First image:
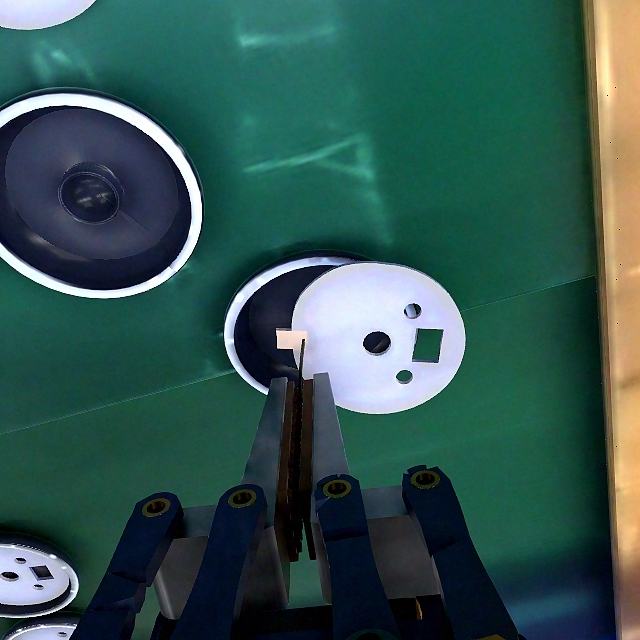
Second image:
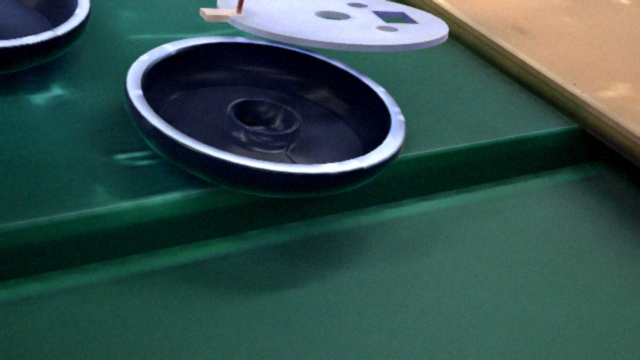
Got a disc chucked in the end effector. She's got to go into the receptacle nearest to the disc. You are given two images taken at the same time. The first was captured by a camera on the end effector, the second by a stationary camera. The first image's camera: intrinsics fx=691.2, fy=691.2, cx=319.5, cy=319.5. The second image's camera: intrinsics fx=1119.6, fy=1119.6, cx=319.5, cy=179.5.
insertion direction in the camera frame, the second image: [-0.19, 0.85, 0.50]

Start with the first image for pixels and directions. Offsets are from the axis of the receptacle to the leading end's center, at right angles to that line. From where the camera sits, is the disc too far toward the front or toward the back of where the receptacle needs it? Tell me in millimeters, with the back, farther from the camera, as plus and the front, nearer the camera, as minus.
-8.4 mm

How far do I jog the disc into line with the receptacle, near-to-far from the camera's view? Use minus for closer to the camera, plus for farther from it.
+8.4 mm
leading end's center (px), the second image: (324, 22)

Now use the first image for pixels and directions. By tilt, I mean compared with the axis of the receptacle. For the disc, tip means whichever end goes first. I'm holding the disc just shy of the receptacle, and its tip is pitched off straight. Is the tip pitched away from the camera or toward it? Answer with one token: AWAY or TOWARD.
AWAY

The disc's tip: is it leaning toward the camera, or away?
away
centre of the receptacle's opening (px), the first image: (321, 337)
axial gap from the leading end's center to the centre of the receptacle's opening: 15.7 mm
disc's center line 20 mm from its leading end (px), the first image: (375, 376)
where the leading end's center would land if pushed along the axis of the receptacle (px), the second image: (312, 80)
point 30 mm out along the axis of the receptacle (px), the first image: (328, 399)
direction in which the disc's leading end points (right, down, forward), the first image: [-0.02, -0.47, 0.88]

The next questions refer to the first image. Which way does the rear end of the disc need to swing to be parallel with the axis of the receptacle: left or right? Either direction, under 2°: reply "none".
none

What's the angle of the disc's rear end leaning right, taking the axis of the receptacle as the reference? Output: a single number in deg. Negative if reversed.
-1
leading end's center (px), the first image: (370, 342)
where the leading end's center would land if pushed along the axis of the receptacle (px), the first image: (364, 311)
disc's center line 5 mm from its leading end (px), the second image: (326, 1)
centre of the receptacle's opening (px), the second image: (268, 98)
